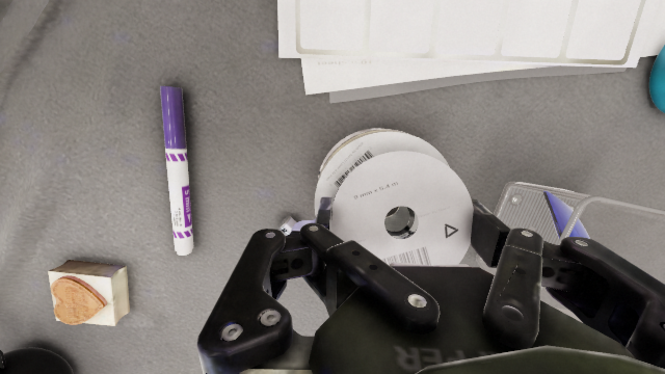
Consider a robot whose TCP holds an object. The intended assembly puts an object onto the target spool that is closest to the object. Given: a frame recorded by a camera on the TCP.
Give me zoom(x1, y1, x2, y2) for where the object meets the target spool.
zoom(270, 110, 520, 360)
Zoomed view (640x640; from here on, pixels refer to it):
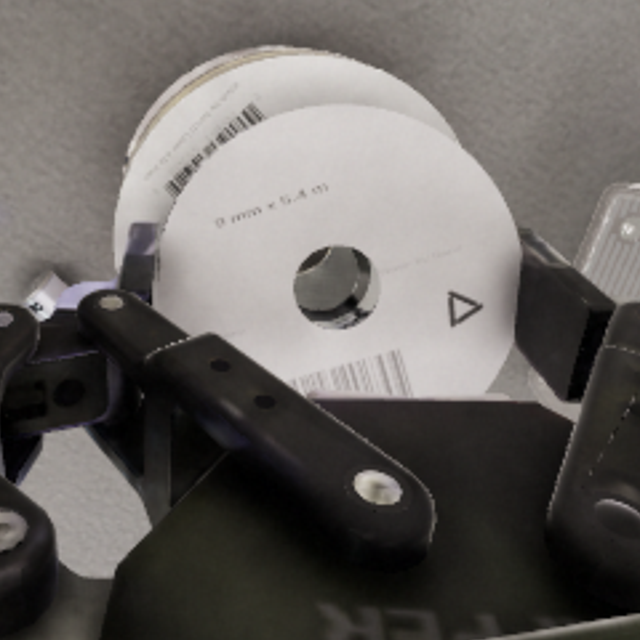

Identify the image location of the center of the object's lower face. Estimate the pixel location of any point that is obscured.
(319,272)

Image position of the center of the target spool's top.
(296,241)

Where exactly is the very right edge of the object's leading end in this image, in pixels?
(483,272)

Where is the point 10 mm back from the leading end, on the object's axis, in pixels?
(327,281)

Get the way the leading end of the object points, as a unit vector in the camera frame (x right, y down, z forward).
[0.04, -0.10, 0.99]

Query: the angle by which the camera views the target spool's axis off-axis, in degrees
24

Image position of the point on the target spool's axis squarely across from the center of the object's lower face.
(307,258)

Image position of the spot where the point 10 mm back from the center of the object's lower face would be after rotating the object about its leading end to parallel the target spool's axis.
(330,288)

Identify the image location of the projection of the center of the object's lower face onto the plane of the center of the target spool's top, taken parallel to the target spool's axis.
(307,254)

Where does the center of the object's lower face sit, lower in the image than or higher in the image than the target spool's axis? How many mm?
4.0 mm lower

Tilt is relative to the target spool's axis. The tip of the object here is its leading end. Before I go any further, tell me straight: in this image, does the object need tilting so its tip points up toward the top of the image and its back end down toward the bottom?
Yes

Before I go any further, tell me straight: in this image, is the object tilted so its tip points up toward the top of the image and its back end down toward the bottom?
No

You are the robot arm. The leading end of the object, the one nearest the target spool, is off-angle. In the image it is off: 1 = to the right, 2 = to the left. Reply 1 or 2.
1

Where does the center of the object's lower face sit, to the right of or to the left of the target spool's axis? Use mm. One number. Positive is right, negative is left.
3.1

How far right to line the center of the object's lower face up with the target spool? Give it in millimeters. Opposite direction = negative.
-3.1
